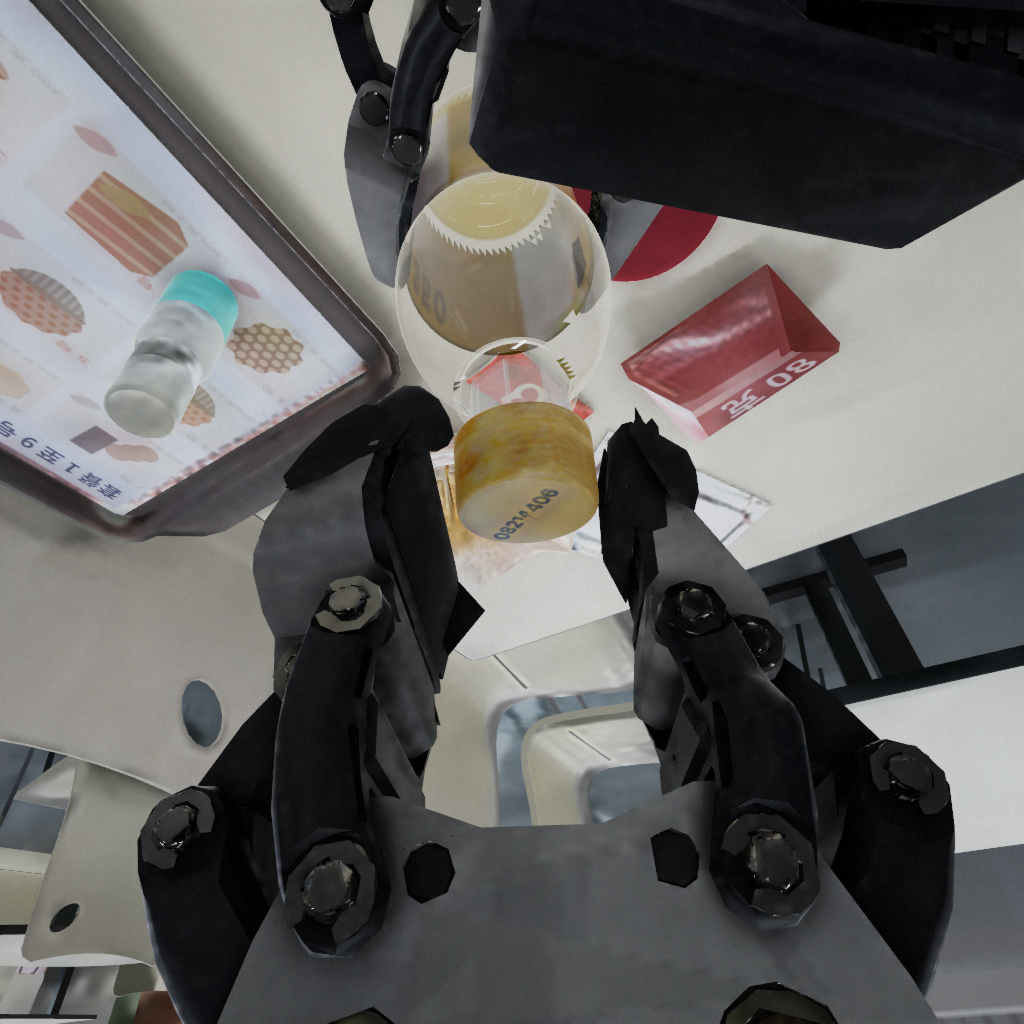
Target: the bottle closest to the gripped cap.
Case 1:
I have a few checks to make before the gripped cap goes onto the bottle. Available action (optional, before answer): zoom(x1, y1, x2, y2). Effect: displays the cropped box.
zoom(430, 290, 700, 560)
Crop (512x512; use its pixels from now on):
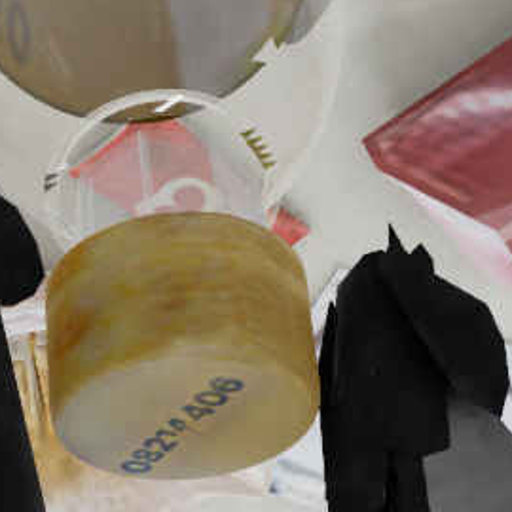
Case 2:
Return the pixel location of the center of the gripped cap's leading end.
[175, 292]
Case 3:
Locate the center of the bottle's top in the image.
[174, 278]
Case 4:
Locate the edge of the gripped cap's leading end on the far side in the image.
[183, 360]
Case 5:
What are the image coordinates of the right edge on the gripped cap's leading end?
[305, 279]
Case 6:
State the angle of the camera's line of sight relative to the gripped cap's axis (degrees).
55
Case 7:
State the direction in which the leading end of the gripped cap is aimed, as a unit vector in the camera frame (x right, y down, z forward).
[-0.06, -0.87, 0.48]
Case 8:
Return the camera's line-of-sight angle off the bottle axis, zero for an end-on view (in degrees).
41
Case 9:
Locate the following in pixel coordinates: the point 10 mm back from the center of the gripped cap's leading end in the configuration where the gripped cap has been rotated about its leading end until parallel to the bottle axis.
[182, 354]
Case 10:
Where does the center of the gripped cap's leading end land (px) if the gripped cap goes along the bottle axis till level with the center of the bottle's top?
[171, 258]
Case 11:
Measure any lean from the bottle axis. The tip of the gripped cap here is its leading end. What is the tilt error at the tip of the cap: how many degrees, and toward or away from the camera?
13° toward the camera
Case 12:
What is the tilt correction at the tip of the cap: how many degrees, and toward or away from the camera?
13° away from the camera
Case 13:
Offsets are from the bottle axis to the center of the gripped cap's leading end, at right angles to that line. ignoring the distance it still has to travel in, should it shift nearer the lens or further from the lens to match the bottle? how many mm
further from the lens, 3.1 mm
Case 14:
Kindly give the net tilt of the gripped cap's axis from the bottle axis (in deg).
13
